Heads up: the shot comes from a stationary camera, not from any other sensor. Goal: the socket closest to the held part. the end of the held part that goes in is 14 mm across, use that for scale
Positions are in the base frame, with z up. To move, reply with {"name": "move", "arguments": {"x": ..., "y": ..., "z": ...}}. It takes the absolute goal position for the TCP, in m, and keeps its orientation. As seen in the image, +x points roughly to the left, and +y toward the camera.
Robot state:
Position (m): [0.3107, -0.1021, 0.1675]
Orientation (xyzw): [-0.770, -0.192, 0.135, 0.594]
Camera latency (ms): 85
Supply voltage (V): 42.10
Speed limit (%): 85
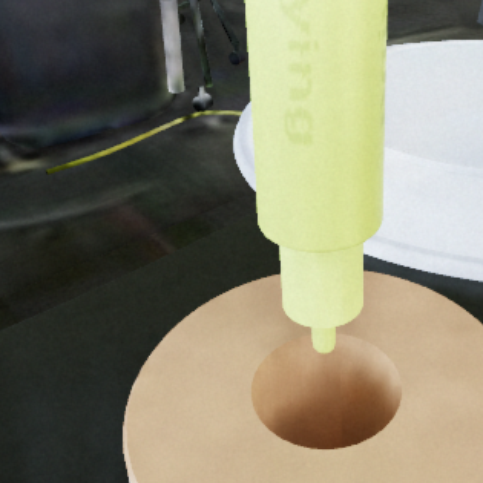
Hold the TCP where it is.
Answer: {"name": "move", "arguments": {"x": 0.3107, "y": -0.1021, "z": 0.1675}}

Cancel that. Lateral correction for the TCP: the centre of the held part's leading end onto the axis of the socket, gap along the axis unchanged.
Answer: {"name": "move", "arguments": {"x": 0.3106, "y": -0.0982, "z": 0.1675}}
